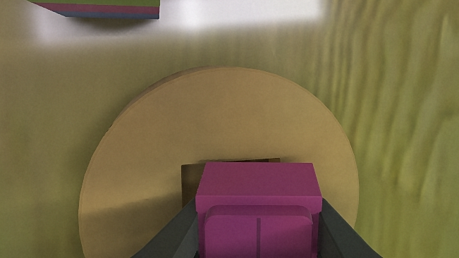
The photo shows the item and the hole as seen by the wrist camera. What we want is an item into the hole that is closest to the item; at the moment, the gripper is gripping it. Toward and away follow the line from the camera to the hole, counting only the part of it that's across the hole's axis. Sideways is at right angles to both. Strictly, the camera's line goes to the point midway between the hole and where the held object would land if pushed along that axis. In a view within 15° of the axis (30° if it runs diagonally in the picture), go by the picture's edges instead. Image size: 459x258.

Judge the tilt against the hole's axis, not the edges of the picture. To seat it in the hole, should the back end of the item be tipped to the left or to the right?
right

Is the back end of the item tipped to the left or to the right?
left

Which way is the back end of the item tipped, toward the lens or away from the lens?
Away from the lens

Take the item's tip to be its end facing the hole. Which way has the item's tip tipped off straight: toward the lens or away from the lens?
Toward the lens, by 2°.

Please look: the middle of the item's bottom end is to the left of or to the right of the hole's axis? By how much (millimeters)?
right, 7.1 mm

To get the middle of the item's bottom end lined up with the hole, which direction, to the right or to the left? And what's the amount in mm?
left, 7.1 mm

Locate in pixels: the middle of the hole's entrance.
(232, 209)

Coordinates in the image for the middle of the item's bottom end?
(259, 209)

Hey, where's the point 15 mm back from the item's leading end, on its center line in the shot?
(258, 239)

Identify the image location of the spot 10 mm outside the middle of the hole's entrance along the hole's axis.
(238, 221)

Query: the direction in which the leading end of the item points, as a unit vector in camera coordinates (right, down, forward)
[-0.02, -0.30, 0.95]

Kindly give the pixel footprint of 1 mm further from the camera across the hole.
2.8

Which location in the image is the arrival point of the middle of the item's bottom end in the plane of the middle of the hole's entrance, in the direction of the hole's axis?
(251, 198)
